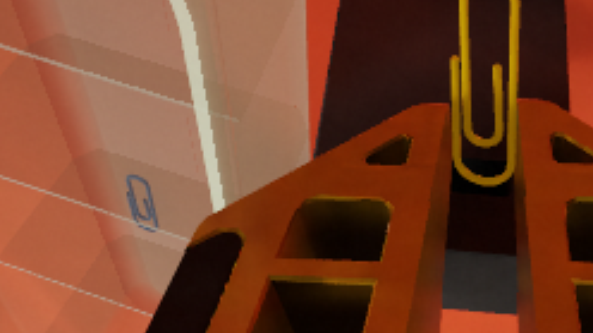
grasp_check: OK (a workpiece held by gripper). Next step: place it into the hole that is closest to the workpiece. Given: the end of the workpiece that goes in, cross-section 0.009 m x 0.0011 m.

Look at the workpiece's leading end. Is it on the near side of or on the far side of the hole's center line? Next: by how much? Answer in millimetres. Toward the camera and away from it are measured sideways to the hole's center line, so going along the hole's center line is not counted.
Near side, 8.0 mm

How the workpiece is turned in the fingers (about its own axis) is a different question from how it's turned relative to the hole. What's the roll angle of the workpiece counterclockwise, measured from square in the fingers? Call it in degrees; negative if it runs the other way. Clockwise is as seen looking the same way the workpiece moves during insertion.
-10.1

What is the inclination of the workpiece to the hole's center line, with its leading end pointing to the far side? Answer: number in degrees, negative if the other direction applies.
-15.1

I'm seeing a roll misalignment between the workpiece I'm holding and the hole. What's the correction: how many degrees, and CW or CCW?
11.2° CCW

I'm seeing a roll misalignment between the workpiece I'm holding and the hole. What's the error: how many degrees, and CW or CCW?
11.2° CW
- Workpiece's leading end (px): (483, 184)
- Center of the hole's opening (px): (468, 175)
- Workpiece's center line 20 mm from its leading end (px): (482, 70)
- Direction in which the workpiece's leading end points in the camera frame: [0.04, 0.84, 0.54]
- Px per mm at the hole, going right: 6.4
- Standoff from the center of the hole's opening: 11.5 mm
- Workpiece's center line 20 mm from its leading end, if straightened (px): (501, 102)
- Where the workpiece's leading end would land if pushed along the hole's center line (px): (475, 223)
